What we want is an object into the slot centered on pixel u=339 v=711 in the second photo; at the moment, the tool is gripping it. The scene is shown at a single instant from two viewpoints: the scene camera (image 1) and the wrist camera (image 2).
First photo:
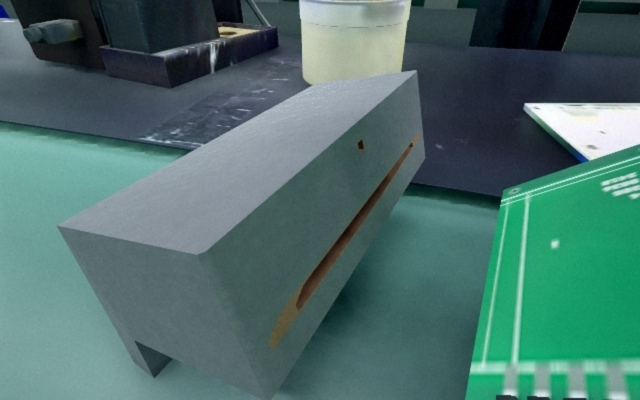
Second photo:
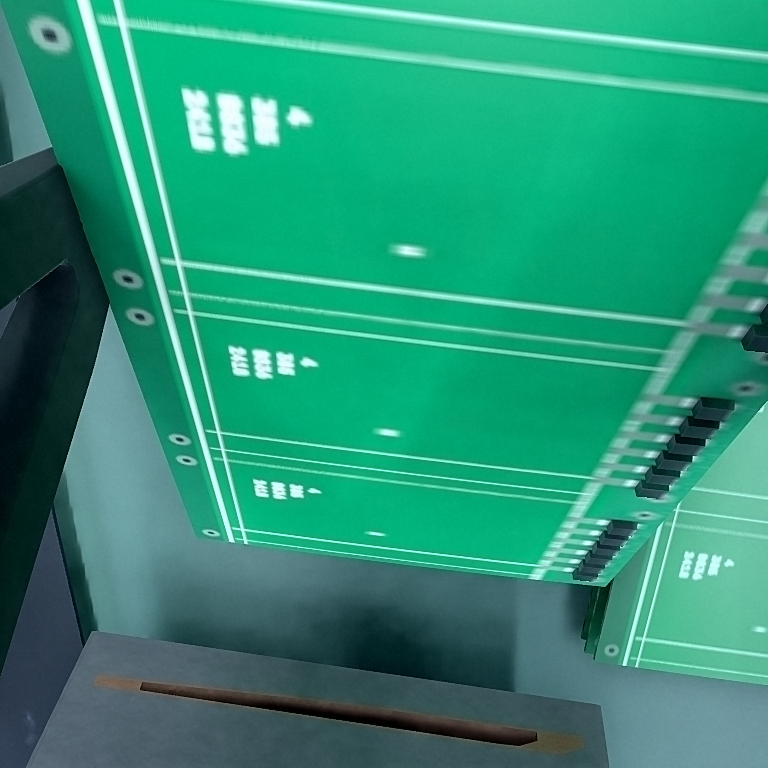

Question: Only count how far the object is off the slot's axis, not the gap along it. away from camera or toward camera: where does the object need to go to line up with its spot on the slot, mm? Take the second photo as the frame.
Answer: toward camera, 13.3 mm
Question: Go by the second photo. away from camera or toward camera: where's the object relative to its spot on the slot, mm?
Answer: away from camera, 13.3 mm
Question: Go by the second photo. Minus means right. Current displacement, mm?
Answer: -7.7 mm
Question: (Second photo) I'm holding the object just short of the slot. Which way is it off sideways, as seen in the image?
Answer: Right.
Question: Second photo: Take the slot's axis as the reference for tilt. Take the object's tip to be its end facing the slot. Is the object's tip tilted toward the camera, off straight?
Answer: No.
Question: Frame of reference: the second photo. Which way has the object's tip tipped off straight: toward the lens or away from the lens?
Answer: Away from the lens, by 24.9°.
